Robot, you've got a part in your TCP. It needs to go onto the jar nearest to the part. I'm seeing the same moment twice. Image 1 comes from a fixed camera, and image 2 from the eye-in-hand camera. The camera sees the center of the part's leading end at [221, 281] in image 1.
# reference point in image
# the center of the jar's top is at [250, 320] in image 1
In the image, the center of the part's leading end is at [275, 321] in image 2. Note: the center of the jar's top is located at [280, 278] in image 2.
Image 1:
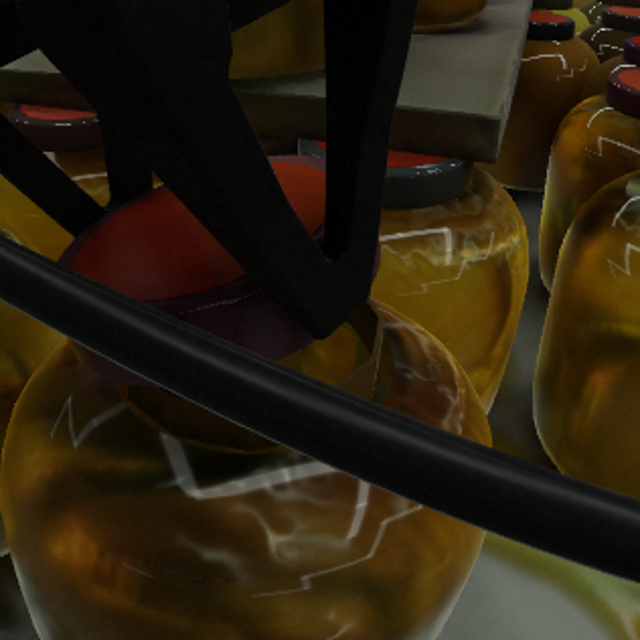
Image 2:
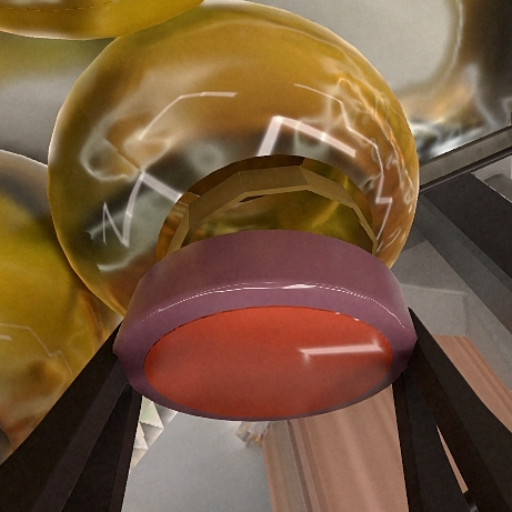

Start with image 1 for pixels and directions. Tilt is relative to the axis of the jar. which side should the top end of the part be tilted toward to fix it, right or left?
right
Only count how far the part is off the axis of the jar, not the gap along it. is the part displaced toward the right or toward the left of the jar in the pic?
toward the left
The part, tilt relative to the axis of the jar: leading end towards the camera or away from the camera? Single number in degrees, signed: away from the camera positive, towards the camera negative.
-1.8
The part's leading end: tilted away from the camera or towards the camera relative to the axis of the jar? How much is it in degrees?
1.8° towards
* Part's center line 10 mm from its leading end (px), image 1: [208, 243]
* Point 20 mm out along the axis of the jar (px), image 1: [251, 244]
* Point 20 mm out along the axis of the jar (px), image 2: [297, 329]
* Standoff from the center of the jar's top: 11.0 mm
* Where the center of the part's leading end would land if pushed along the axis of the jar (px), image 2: [268, 293]
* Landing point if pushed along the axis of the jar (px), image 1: [221, 322]
